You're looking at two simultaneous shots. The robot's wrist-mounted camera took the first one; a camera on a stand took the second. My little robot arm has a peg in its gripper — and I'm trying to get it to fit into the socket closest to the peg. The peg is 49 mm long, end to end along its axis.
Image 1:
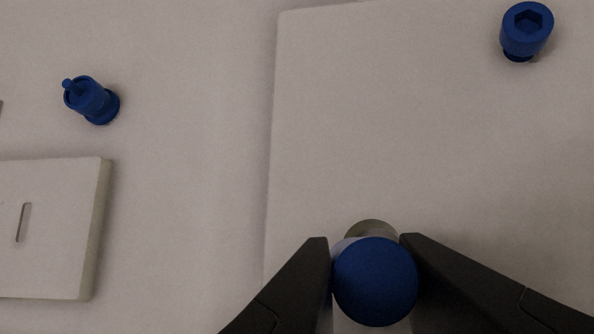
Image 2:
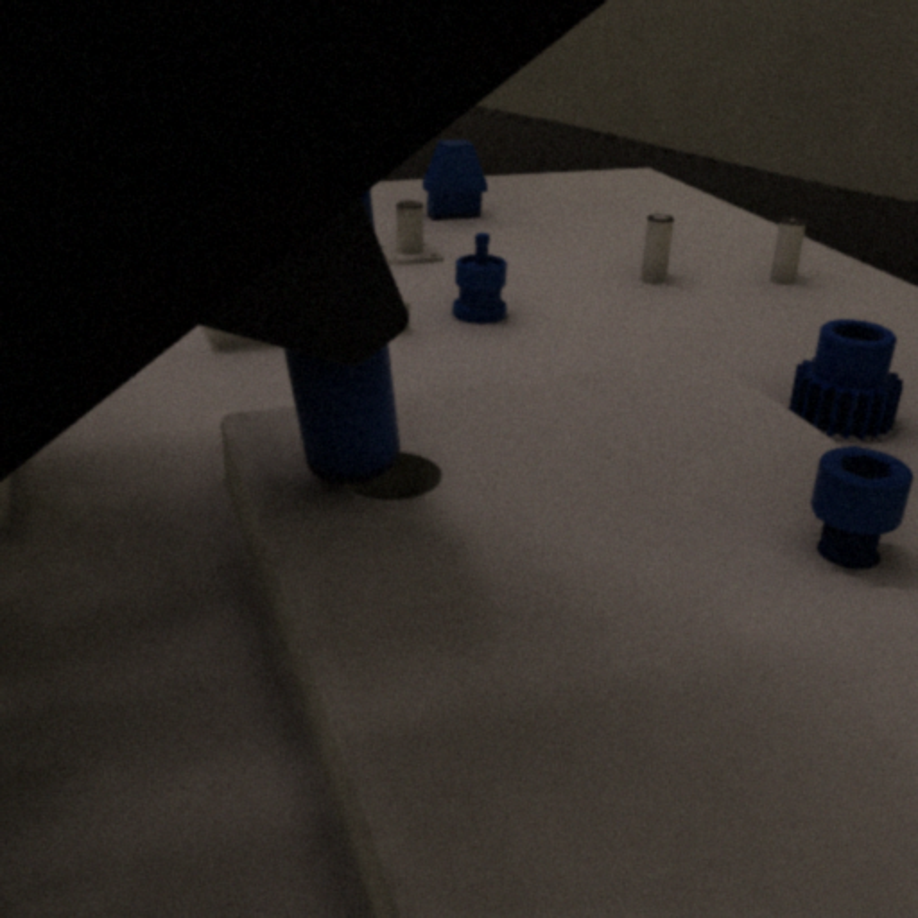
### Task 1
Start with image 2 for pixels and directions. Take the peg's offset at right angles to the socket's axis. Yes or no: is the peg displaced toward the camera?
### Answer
No

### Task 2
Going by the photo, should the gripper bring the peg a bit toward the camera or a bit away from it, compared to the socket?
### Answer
A bit toward the camera, 3 mm.

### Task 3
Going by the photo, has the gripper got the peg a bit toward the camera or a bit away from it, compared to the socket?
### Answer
A bit away from the camera, 3 mm.

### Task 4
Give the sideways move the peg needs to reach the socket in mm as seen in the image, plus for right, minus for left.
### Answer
+6 mm

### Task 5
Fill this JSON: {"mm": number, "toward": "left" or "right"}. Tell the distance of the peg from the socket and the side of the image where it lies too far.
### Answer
{"mm": 6, "toward": "left"}

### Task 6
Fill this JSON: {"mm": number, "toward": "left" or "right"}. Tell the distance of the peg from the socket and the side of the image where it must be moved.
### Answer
{"mm": 6, "toward": "right"}

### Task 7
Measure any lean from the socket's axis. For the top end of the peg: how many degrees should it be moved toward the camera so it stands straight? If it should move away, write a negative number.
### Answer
-14°

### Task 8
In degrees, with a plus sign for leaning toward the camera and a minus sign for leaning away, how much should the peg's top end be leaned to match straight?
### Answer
-14°

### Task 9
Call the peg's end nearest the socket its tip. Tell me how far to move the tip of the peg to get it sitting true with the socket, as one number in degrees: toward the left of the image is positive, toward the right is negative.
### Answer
6°

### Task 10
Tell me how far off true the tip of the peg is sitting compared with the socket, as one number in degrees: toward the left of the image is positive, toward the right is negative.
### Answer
-6°

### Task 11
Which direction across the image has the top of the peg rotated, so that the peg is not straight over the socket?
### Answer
Left
